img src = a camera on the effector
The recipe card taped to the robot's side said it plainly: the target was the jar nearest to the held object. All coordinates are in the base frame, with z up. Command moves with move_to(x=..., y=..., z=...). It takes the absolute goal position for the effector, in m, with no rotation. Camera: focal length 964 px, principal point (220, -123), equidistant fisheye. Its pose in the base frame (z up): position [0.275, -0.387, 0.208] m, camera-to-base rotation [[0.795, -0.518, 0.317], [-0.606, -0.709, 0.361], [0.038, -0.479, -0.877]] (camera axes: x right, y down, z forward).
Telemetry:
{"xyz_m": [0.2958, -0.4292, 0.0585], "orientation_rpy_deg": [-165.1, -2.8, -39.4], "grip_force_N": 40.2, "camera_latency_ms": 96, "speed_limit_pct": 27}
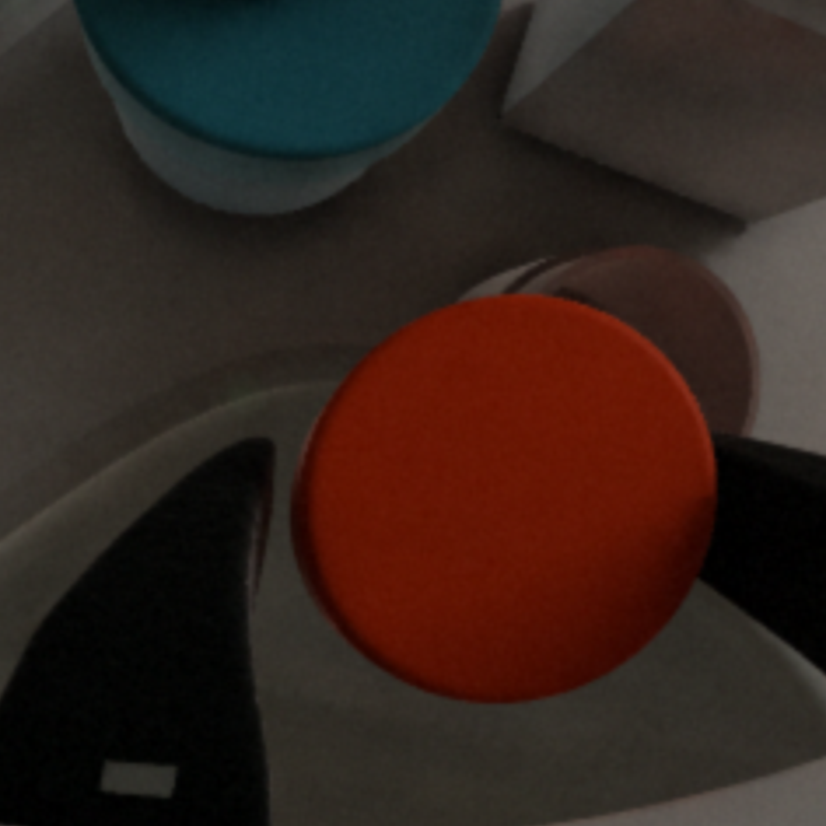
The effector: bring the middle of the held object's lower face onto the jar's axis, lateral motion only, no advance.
move_to(x=0.3295, y=-0.4390, z=0.0585)
